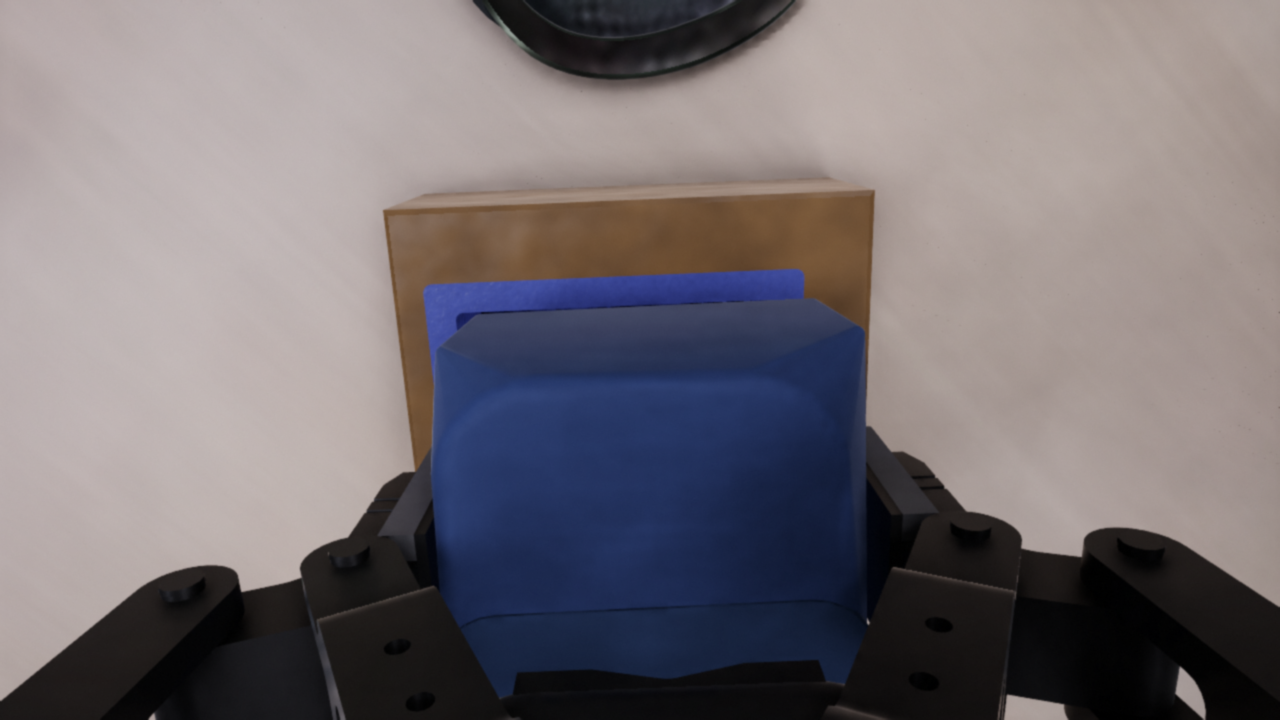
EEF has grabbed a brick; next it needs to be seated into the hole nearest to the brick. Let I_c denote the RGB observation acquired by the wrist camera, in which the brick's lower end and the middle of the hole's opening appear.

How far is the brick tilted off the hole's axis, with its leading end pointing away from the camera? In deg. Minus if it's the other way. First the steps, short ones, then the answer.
If it were straight, the brick would be seen about 24° from end-on
It's seen about 20° from end-on
Its tail end leans 24 - 20 = 4° towards the camera, so its leading end points away from the camera
Final answer: +4
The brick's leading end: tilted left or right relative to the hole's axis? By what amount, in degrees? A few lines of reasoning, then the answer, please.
Leading end at (653, 473)
50 mm back along its center line: (663, 598)
If it were straight, that would be at (668, 622)
The difference has a component of 3.8 px left
At about 7.29 px/mm, that's 3.8 / 7.29 = 0.5 mm
Its tail end leans asin(0.5 / 50) = 1° that way, so its leading end points right
Final answer: Right, 1°
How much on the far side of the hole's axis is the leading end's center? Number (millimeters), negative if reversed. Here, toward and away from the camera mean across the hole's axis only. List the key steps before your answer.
Leading end at (653, 473), hole at (622, 457)
Gap along the axis ≈ 18.6 mm
Pushed straight in, it lands at (649, 438)
Its miss has a component of 17.7 px towards the camera
Scale that way ≈ 4.28 px/mm
Offset = 17.7 / 4.28 = 4.1 mm
Final answer: -4.1
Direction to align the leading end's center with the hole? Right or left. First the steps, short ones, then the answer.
Leading end at (653, 473), hole at (622, 457)
Gap along the axis ≈ 18.6 mm
Pushed straight in, it lands at (649, 438)
Its miss has a component of 28.3 px right
Scale that way ≈ 4.6 px/mm
Offset = 28.3 / 4.6 = 6.2 mm
Final answer: Left
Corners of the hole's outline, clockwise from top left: (455, 313), (773, 299), (771, 586), (484, 600)
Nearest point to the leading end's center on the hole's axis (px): (623, 494)
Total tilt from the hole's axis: 4°
